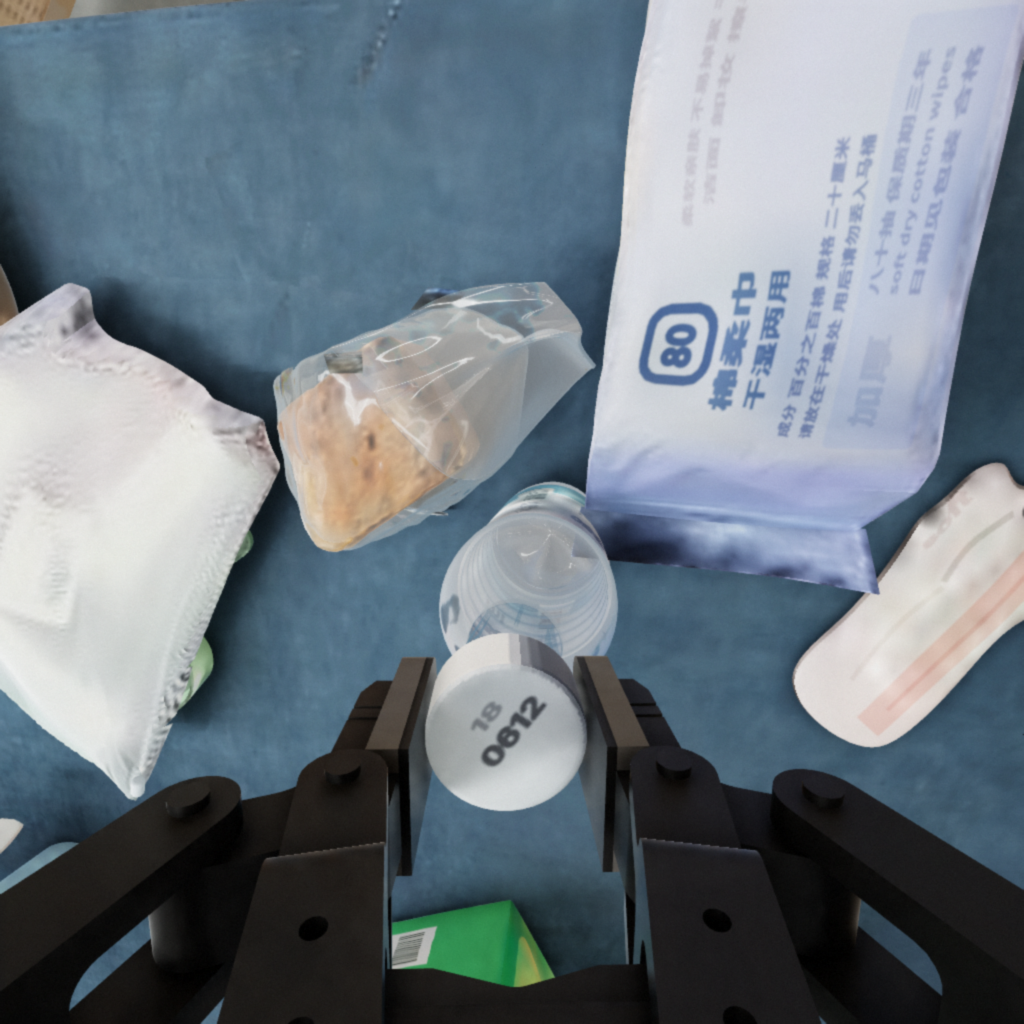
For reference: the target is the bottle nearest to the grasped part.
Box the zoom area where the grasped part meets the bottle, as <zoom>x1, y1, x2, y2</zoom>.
<zoom>390, 570, 710, 890</zoom>
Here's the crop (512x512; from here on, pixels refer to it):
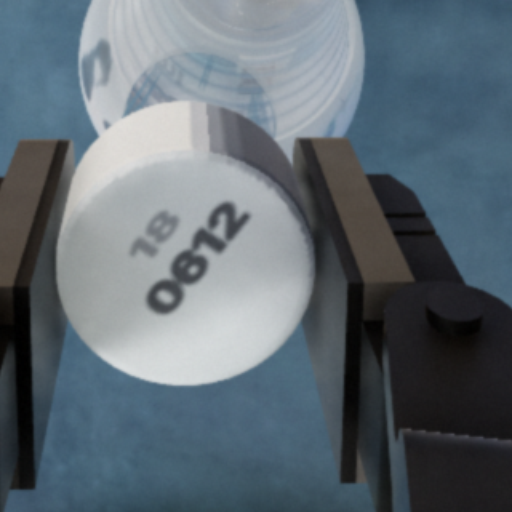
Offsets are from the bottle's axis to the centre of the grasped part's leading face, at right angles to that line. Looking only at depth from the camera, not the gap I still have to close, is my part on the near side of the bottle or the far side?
It's on the near side.
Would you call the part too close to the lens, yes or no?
Yes
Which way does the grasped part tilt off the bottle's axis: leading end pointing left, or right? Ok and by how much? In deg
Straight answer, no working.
Left, 9°
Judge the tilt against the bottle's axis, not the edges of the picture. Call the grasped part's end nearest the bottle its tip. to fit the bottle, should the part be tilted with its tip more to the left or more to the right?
right
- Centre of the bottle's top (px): [188, 159]
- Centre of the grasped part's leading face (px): [184, 205]
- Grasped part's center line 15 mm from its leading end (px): [185, 270]
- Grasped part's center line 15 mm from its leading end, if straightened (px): [165, 269]
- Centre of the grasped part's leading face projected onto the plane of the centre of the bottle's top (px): [205, 136]
